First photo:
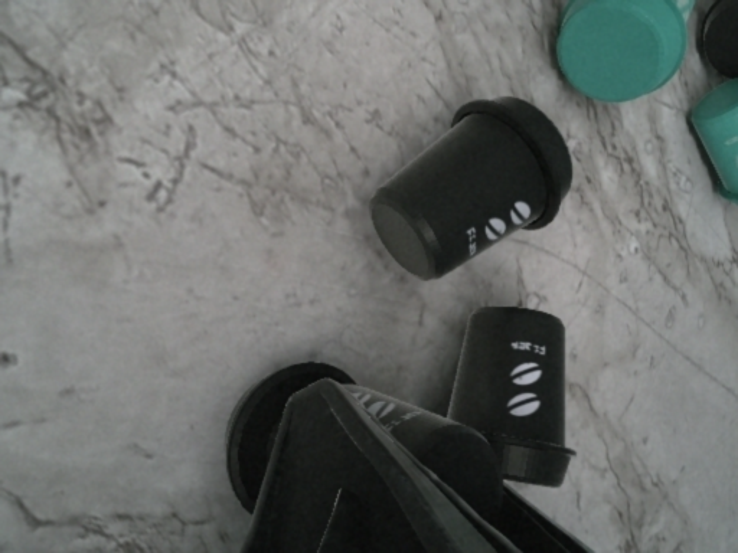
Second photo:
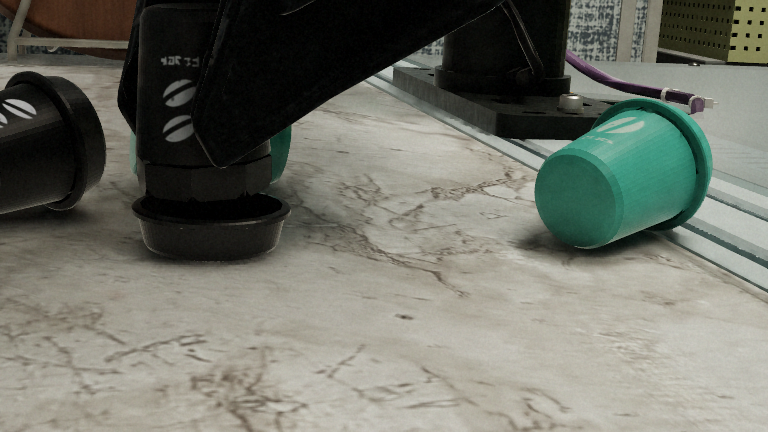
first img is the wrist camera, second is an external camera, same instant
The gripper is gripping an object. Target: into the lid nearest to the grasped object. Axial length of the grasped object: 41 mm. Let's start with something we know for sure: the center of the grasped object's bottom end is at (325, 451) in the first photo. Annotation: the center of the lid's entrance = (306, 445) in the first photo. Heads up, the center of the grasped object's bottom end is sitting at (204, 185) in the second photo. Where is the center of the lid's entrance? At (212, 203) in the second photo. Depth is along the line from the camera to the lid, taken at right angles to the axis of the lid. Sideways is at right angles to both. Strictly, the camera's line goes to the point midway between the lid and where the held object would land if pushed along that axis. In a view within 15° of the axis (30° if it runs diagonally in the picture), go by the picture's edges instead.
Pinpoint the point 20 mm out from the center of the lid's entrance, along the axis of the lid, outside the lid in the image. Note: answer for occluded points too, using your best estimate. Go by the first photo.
(358, 471)

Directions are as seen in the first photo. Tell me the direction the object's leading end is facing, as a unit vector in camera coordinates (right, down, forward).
[-0.60, 0.00, 0.80]

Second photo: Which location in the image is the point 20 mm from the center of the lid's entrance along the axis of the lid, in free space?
(213, 118)

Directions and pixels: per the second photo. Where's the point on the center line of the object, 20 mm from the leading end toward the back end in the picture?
(201, 99)

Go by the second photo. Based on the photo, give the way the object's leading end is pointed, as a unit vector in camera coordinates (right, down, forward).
[-0.01, 0.96, 0.27]

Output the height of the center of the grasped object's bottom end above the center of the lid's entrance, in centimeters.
0.39

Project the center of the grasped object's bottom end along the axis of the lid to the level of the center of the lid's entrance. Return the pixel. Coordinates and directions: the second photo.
(204, 201)

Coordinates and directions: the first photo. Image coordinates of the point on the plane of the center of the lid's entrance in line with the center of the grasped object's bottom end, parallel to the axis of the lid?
(316, 447)

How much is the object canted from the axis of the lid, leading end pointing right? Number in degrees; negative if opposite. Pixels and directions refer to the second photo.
+3

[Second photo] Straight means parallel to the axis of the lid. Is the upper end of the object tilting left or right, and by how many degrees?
Left, 3 degrees

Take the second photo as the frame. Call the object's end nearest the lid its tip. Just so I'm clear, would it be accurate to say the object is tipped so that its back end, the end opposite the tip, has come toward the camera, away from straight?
Yes

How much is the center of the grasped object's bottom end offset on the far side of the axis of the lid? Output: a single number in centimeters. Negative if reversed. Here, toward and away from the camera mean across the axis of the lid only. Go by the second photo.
+0.22
